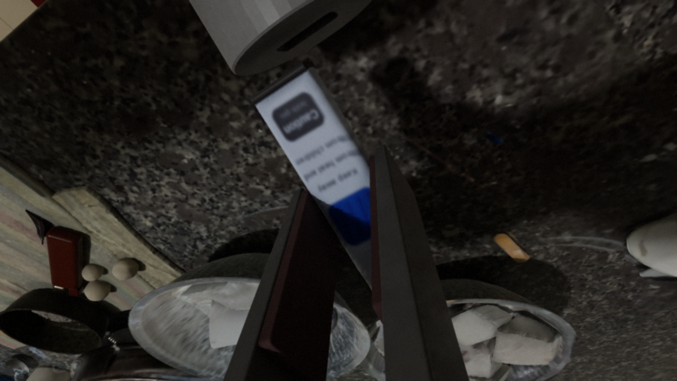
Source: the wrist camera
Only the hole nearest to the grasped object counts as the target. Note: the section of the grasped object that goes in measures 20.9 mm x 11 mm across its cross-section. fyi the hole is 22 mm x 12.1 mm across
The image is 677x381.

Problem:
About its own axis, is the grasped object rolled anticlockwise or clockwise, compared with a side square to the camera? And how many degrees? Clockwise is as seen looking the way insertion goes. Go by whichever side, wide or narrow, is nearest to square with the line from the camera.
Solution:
20.4° anticlockwise
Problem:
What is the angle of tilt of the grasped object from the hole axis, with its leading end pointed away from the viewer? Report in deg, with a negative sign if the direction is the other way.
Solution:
-0.8
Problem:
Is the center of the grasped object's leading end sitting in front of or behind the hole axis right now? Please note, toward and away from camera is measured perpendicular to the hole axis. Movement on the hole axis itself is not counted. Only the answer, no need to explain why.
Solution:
in front
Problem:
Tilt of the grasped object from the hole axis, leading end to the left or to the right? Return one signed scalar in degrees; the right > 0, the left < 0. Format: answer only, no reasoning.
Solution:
-0.8
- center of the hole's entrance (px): [307, 32]
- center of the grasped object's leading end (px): [280, 79]
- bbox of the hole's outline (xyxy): [275, 11, 337, 51]
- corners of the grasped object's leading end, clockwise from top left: [247, 98], [302, 61], [312, 60], [262, 94]
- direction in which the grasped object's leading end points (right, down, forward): [-0.50, -0.83, -0.24]
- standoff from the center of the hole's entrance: 9.7 mm
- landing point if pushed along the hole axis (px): [262, 48]
